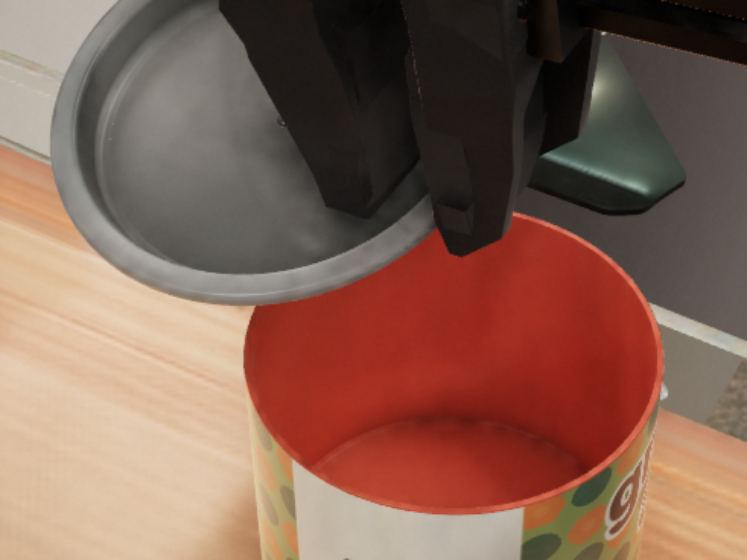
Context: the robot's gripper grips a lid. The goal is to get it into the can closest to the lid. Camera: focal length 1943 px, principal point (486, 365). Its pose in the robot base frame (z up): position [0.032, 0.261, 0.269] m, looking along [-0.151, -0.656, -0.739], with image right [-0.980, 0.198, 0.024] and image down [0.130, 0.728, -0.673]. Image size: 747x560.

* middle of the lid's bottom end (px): (283, 128)
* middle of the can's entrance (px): (454, 347)
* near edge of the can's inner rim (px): (464, 508)
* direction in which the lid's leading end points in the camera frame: [0.15, 0.49, 0.86]

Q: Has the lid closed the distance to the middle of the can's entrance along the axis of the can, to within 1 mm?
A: no
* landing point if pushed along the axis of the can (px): (293, 269)

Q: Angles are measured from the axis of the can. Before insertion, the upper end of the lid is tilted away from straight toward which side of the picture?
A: Left

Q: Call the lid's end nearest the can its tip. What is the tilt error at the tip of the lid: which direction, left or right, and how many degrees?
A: Right, 11°

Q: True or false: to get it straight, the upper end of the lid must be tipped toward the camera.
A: False

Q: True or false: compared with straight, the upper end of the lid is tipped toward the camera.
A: True

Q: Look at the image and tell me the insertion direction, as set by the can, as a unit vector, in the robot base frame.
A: [0.00, 0.00, -1.00]

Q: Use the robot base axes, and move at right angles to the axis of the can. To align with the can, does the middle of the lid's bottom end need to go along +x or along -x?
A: -x

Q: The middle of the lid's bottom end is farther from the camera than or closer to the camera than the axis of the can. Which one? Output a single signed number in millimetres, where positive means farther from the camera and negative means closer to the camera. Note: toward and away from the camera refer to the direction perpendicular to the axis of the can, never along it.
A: 18

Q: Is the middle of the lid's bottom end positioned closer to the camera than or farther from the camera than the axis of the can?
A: farther

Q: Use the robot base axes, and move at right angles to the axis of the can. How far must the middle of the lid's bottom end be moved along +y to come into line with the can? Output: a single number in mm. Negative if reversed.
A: 21

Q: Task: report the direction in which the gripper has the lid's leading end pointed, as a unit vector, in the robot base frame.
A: [-0.21, -0.18, -0.96]
